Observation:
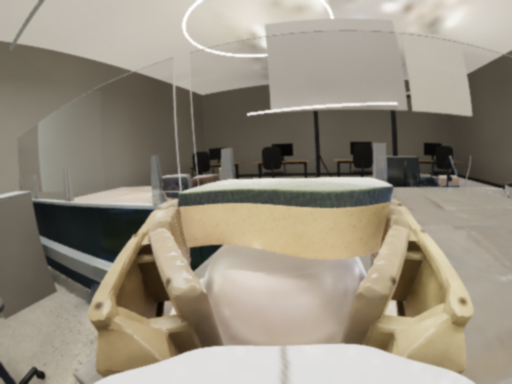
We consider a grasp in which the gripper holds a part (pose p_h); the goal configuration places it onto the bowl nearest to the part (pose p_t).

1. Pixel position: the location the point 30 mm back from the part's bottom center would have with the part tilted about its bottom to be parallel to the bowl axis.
[282, 183]
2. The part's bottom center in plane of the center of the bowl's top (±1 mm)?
no
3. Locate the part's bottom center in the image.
[283, 233]
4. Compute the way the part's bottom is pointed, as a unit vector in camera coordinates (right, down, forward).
[0.06, 0.99, 0.12]
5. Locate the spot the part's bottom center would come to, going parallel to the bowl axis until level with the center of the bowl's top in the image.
[283, 242]
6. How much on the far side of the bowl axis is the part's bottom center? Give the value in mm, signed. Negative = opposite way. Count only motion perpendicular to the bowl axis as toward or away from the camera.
+9
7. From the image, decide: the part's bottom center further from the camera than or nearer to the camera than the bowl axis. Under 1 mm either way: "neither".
further
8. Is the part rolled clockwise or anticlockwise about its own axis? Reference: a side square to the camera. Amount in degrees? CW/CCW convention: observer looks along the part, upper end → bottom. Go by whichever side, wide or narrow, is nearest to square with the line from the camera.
clockwise, 15°
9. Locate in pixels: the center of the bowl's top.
[284, 247]
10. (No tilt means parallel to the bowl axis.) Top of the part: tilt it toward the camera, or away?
Toward
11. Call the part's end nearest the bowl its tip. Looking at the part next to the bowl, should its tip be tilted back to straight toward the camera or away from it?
Its tip should be tilted back away from the camera.
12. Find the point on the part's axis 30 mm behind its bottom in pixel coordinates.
[281, 183]
